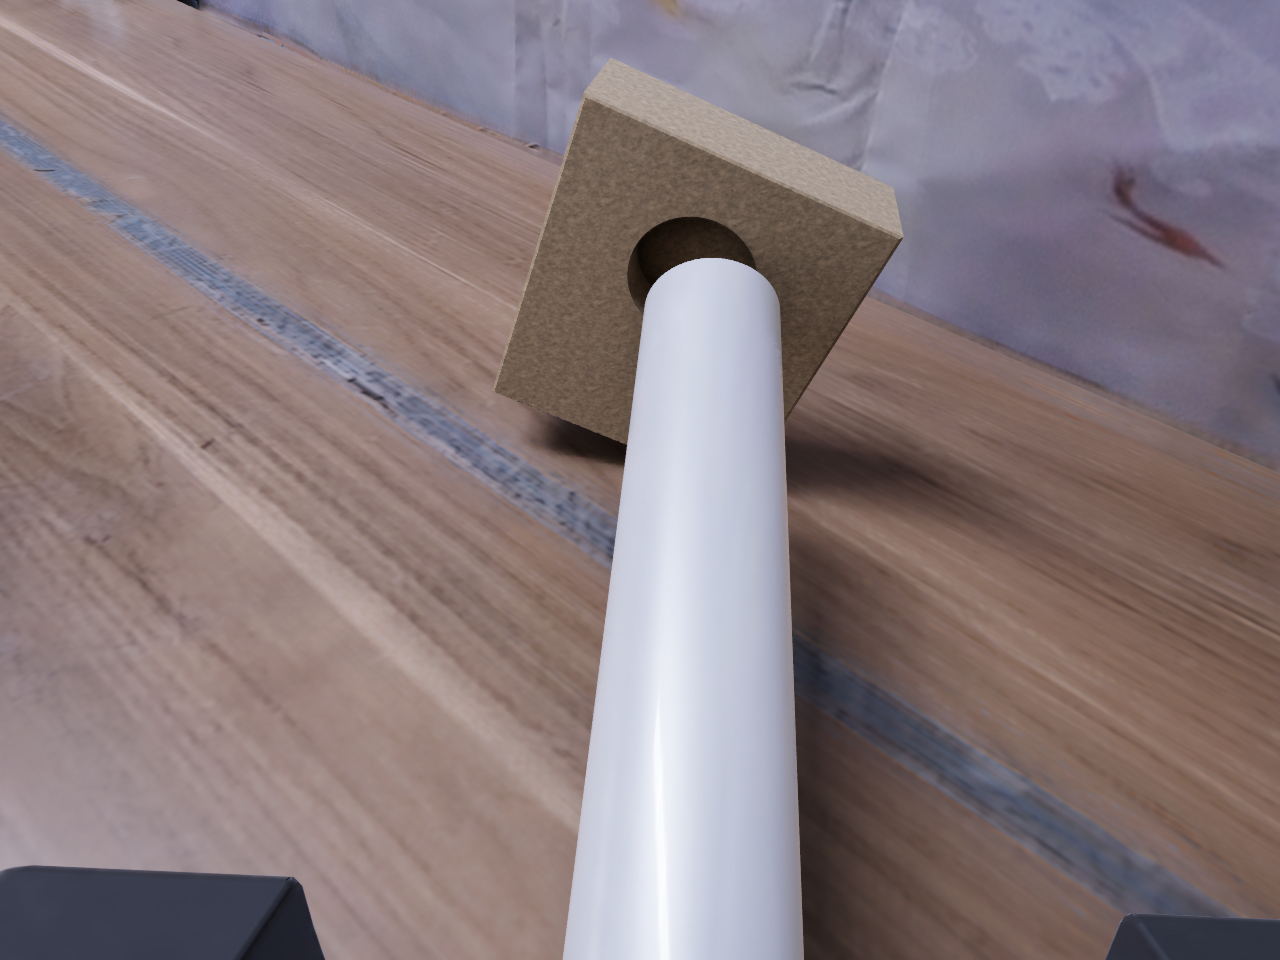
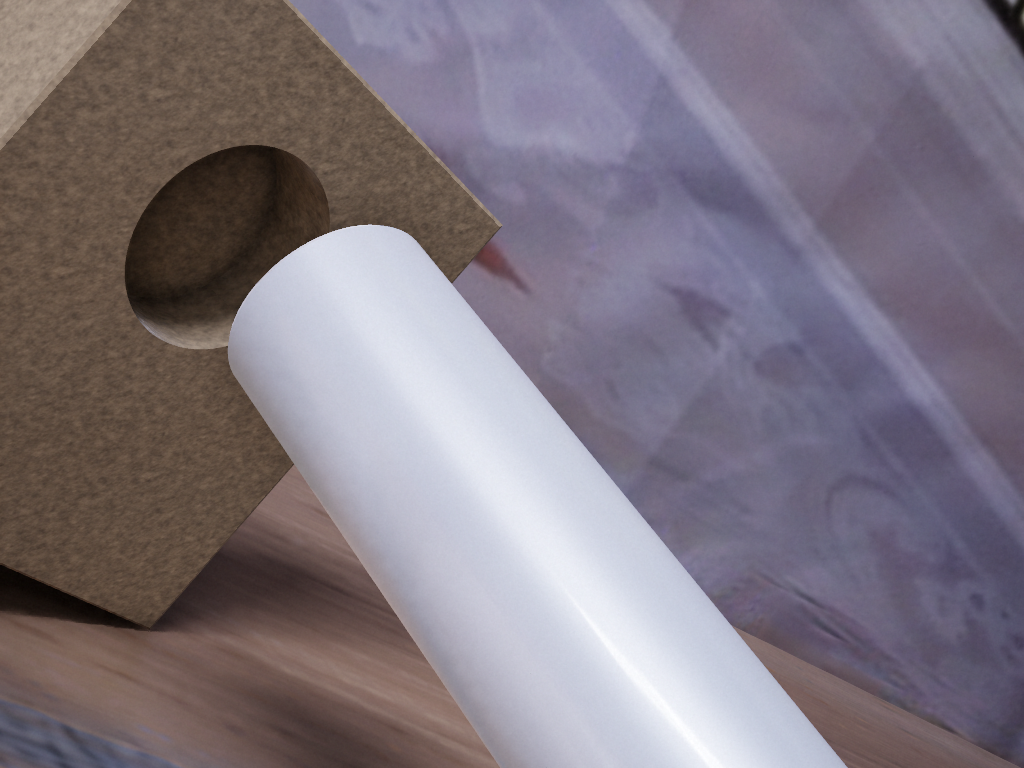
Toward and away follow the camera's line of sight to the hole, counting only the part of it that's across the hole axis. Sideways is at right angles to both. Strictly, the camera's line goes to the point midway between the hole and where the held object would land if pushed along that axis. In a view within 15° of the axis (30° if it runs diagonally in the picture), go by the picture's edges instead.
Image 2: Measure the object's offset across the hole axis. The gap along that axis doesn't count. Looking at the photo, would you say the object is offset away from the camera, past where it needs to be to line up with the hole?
Yes
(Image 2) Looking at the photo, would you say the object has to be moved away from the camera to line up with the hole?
No
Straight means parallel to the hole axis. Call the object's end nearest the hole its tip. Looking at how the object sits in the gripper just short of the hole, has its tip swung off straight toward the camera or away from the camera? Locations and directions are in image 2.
Its tip has swung 9° toward the camera.
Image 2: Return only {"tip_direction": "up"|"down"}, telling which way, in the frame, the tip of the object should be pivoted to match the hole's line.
{"tip_direction": "down"}
